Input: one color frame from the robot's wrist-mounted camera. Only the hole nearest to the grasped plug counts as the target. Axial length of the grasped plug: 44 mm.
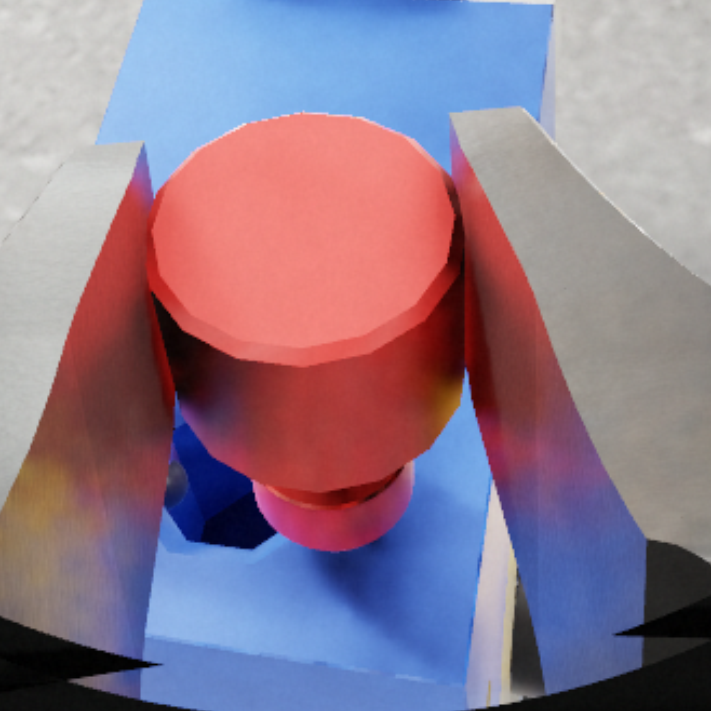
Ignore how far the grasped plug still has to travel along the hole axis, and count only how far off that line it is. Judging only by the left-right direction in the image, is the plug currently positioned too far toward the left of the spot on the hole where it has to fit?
No
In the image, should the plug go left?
Yes
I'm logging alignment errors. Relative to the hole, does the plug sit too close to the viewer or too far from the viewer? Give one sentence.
It sits too close to the viewer.
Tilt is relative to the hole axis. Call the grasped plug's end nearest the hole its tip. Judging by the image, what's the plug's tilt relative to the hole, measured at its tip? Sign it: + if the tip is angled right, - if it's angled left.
-4°
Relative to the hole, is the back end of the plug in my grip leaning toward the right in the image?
Yes
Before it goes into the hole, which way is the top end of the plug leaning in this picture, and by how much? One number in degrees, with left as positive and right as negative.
-4°
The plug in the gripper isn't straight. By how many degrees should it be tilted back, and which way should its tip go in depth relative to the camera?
2°, tip away from the camera
